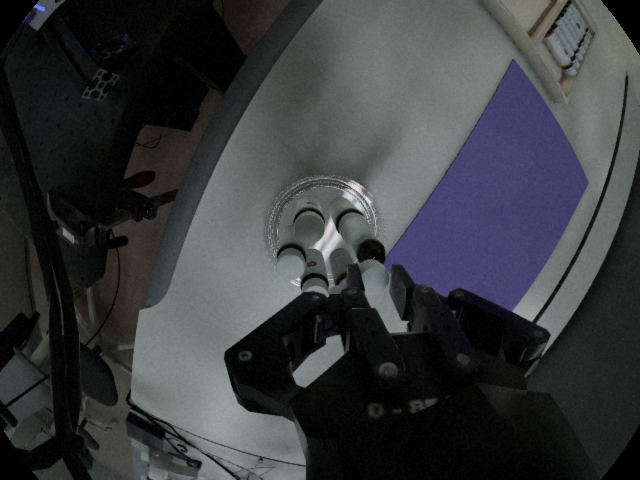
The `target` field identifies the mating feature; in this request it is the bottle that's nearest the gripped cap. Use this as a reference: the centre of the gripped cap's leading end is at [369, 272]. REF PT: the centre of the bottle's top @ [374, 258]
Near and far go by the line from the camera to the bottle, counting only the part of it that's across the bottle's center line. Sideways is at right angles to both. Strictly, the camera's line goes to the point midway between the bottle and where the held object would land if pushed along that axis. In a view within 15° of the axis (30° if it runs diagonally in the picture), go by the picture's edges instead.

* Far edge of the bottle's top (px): [379, 267]
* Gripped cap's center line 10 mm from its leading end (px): [372, 279]
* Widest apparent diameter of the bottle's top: 23 px
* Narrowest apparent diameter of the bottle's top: 20 px
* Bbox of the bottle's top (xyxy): [363, 248, 385, 269]
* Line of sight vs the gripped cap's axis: 29 degrees
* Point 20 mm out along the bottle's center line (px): [381, 269]
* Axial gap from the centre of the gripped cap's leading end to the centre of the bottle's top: 20.7 mm
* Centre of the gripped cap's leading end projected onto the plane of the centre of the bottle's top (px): [363, 261]
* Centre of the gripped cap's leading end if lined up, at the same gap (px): [381, 270]
